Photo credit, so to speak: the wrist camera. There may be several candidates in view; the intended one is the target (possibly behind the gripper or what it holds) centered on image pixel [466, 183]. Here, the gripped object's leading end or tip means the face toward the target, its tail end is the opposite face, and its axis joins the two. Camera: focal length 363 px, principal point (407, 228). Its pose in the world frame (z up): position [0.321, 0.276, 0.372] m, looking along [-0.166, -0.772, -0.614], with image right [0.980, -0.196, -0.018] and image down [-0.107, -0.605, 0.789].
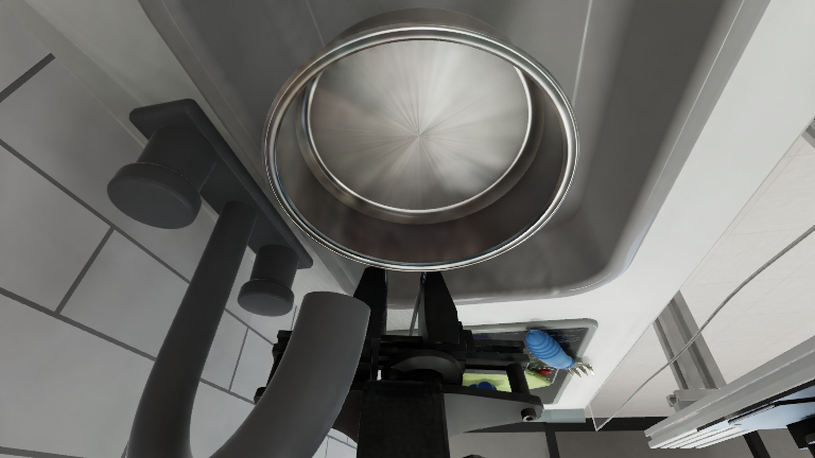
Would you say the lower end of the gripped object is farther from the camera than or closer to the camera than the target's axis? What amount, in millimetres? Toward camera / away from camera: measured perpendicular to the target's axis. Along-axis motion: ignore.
Closer, 31 mm
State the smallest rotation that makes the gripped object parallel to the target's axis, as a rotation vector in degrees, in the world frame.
[3, -1, 0]
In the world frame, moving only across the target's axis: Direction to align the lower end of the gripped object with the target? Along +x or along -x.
+x
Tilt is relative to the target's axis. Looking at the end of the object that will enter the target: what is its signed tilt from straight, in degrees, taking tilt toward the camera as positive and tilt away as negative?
-3°
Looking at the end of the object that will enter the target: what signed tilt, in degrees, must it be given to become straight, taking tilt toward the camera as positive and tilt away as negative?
3°
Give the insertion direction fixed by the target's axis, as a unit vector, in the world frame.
[0.00, 0.00, -1.00]
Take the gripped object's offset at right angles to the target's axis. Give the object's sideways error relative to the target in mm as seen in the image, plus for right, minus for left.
-18 mm
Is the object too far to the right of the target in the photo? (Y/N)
N
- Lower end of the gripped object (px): (418, 135)
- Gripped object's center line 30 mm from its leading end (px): (419, 190)
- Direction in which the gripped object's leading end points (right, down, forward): [0.01, -0.76, 0.65]
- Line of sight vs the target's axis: 45°
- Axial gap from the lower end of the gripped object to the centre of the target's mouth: 4 mm
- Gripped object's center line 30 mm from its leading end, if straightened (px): (418, 193)
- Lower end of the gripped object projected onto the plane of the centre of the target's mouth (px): (418, 129)
